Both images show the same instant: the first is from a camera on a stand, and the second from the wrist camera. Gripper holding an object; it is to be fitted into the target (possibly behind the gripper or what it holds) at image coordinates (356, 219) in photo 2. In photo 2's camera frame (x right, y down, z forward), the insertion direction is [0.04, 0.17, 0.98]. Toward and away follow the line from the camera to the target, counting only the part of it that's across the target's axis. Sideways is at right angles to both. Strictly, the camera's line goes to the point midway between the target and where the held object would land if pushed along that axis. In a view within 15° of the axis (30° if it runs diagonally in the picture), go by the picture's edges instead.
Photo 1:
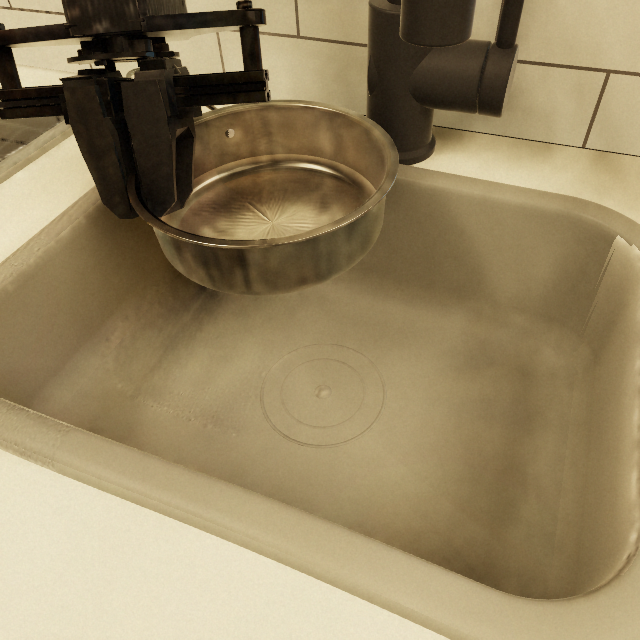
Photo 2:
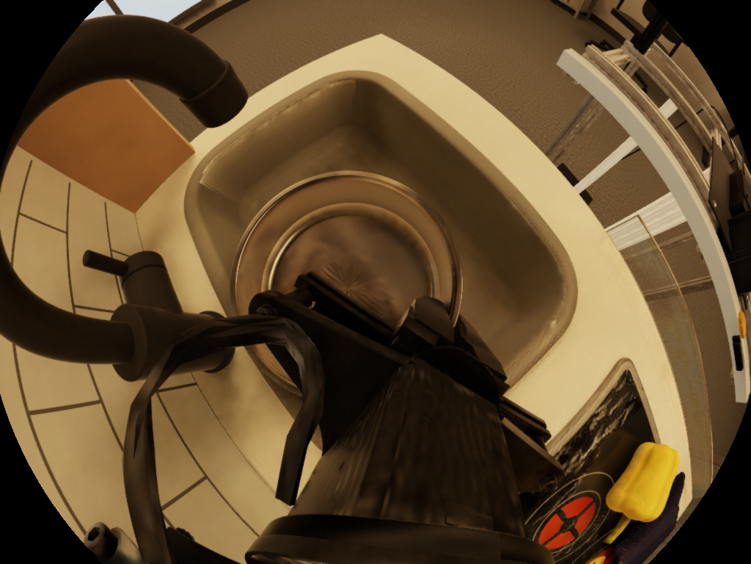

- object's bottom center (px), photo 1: [272, 224]
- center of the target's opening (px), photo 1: [311, 283]
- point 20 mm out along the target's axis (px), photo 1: [307, 239]
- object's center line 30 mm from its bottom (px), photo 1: [262, 158]
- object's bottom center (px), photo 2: [348, 289]
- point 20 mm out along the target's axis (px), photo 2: [351, 202]
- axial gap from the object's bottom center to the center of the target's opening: 1.3 mm
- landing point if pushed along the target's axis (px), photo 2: [348, 289]
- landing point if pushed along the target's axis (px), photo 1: [273, 227]
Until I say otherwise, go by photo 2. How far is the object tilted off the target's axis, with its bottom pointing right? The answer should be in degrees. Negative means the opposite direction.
-1
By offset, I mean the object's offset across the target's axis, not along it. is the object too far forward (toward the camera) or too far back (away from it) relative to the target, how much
too far forward, 32.5 mm
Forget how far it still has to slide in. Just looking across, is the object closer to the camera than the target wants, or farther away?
closer
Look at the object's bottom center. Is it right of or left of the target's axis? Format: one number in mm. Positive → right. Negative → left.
-18.8
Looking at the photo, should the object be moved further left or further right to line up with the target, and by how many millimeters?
Further right, 18.8 mm
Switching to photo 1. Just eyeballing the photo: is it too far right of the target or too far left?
It's too far left.
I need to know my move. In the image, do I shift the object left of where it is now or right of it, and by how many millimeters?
Right of it, 12.1 mm
